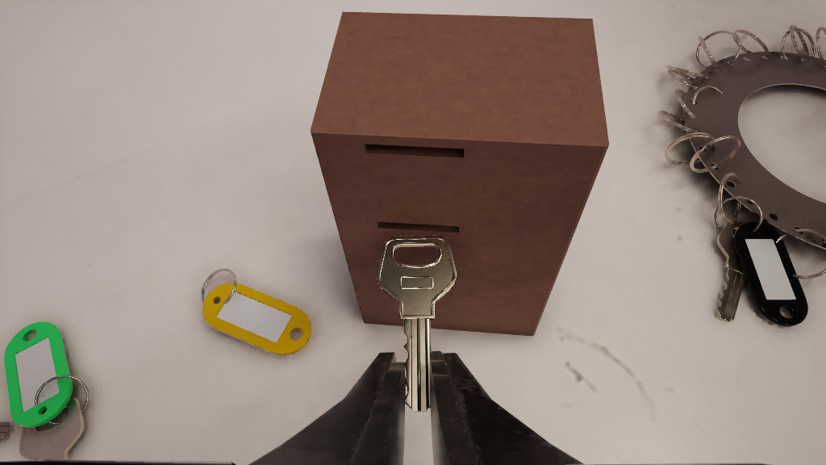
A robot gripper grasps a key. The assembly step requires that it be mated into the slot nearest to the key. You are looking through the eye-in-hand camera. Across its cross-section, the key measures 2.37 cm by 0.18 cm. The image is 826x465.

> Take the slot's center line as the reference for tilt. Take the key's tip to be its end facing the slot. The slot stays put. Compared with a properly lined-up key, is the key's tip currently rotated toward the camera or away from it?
The tip is rotated 10° toward the camera.
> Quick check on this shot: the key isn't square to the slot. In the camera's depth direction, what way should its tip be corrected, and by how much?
Away from the camera, 10°
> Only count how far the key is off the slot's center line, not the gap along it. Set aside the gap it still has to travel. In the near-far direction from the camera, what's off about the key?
It's too far from the camera.
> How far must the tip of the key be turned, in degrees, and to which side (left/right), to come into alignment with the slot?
6 degrees, right
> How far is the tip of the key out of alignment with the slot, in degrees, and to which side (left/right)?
6 degrees, left
